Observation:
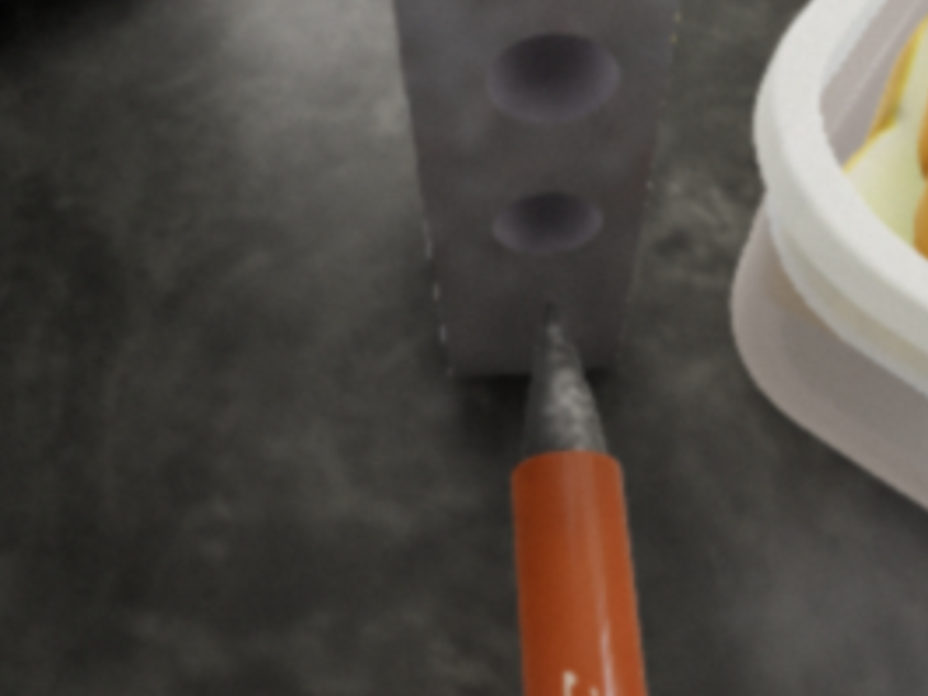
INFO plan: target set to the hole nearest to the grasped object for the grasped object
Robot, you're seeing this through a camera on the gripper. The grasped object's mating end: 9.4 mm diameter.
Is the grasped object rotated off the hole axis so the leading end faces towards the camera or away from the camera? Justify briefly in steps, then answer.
Leading end at [551, 303]
30 mm back along its center line: [571, 534]
If it were straight, that would be at [575, 539]
The difference has a component of 4.0 px towards the camera
At about 2.19 px/mm, that's 4.0 / 2.19 = 1.8 mm
Its back end leans asin(1.8 / 30) = 3° that way, so its leading end points away from the camera
So: away

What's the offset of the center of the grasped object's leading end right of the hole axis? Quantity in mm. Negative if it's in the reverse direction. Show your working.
Leading end at [551, 303], hole at [547, 225]
Gap along the axis ≈ 11.5 mm
Pushed straight in, it lands at [543, 226]
Its miss has a component of 4.4 px left
Scale that way ≈ 7.71 px/mm
Offset = 4.4 / 7.71 = 0.6 mm
So: -0.6

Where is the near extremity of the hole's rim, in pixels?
[544, 193]

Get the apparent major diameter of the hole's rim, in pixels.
110

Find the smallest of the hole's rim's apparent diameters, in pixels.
60

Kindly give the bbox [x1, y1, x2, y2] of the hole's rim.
[493, 193, 602, 254]

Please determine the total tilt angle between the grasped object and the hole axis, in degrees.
4
